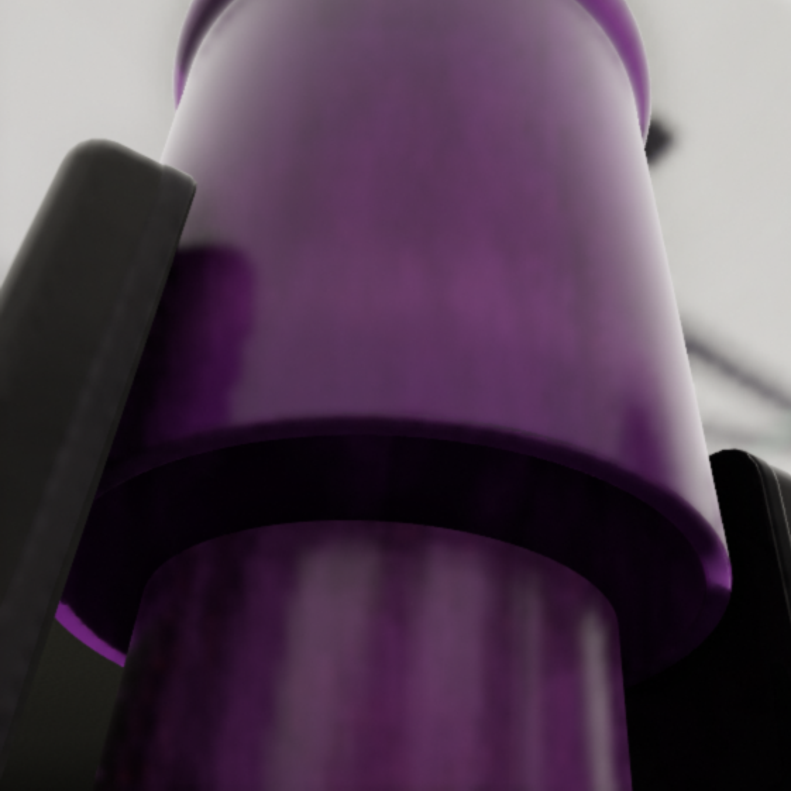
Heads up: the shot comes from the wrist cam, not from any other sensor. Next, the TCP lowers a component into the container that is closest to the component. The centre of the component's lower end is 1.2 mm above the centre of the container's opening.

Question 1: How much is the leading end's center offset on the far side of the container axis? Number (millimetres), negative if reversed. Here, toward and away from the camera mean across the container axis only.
0.0
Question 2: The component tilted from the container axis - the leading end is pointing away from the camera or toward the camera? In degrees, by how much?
Toward, 1 degree
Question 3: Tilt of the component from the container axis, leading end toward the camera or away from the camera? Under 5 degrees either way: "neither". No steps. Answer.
neither
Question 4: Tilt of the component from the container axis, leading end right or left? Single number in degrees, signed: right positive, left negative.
1
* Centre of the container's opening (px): (385, 614)
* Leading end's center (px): (381, 632)
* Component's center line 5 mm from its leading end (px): (374, 716)
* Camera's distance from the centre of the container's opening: 6.0 cm
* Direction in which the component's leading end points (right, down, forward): [0.03, -0.77, 0.63]
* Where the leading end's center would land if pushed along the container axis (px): (382, 614)
